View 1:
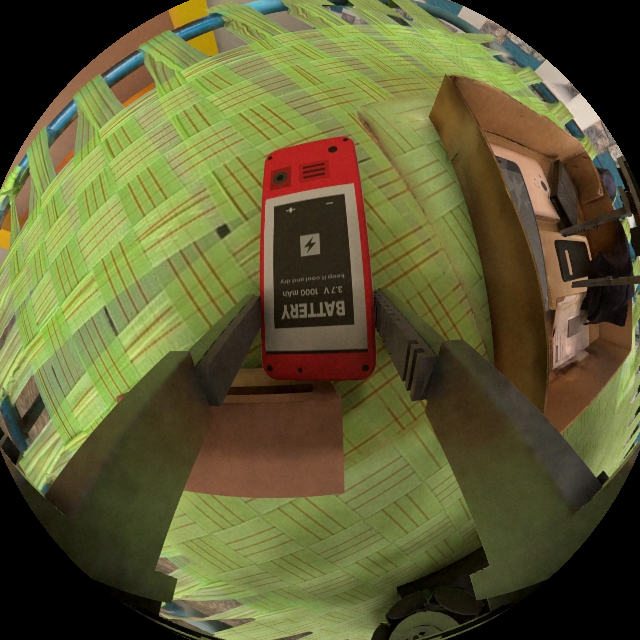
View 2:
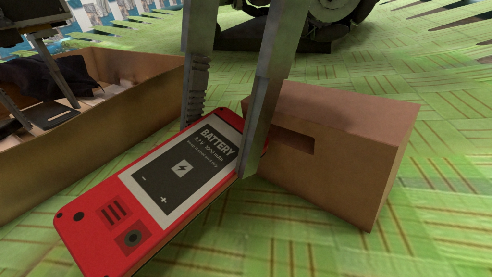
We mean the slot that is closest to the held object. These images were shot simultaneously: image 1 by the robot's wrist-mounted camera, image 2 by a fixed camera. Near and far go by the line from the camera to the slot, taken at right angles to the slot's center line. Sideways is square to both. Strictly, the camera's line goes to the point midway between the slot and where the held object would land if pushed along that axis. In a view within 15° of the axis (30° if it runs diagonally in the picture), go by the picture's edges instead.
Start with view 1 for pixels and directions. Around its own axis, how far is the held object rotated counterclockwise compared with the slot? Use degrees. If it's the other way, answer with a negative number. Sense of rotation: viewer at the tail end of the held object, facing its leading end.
-19

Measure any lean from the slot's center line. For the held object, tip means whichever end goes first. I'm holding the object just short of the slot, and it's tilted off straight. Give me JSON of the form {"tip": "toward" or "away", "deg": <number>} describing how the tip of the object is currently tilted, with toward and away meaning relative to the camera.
{"tip": "toward", "deg": 3}

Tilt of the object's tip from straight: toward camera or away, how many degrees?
Toward, 3°

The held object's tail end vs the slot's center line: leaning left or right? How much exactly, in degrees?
right, 1°

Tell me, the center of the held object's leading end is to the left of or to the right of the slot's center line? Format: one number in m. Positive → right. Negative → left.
+0.026

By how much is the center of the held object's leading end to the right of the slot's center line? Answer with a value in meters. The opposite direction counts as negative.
+0.026

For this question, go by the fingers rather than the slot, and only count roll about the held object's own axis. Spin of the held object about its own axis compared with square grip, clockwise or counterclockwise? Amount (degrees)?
clockwise, 14°
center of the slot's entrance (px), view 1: (256, 390)
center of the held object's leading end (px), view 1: (319, 378)
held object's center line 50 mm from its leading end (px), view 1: (314, 257)
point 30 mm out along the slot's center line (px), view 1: (250, 317)
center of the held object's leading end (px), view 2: (245, 126)
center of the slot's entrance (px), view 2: (280, 135)
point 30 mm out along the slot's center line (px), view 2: (249, 161)
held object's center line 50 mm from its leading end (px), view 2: (188, 170)
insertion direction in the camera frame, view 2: [0.66, -0.51, 0.56]
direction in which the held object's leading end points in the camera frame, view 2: [0.66, -0.54, 0.52]
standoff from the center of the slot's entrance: 0.004 m
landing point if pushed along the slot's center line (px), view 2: (249, 123)
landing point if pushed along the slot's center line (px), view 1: (320, 387)

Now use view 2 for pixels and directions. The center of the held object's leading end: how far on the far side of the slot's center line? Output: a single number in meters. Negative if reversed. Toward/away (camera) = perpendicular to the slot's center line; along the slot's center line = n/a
+0.018
